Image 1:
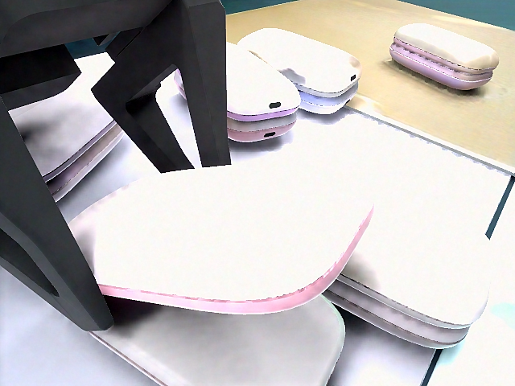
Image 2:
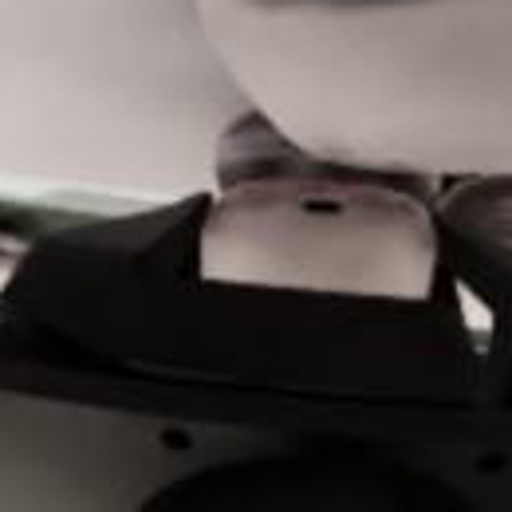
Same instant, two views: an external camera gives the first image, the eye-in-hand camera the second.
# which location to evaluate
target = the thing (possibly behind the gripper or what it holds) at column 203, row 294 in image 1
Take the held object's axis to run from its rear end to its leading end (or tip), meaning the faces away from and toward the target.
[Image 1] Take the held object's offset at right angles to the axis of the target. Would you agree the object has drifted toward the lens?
Yes
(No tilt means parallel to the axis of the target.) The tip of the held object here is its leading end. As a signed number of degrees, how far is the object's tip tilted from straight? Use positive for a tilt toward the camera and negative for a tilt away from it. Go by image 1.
+17.7°
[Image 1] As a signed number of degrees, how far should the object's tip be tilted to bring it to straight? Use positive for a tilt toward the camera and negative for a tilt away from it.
-17.7°
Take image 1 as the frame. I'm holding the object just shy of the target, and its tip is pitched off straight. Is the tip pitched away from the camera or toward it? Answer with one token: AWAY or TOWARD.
TOWARD
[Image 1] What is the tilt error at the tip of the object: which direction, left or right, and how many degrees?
Right, 23.9°
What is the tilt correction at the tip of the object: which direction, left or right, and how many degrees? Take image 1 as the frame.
Left, 23.9°
